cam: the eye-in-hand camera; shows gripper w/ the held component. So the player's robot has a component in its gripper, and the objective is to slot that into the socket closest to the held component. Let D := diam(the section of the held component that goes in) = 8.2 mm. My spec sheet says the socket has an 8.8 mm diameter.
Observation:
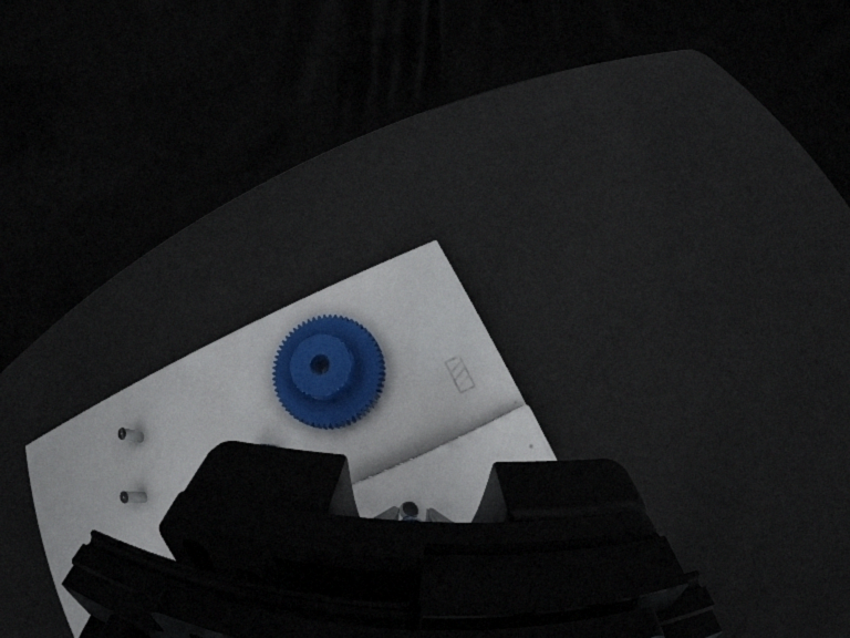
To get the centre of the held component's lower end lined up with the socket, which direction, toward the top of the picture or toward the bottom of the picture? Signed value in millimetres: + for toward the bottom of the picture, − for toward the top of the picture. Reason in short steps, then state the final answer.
Leading end at (409, 523), socket at (408, 510)
Gap along the axis ≈ 9.5 mm
Pushed straight in, it lands at (411, 520)
Its miss has a component of 9.9 px toward the bottom of the picture
Scale that way ≈ 2.0 px/mm
Offset = 9.9 / 2.0 = 5.0 mm
=> -5.0
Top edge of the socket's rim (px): (408, 501)
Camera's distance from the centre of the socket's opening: 19.7 cm
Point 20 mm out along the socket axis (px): (404, 516)
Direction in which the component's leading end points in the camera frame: [-0.06, 0.36, 0.93]
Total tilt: 7 degrees
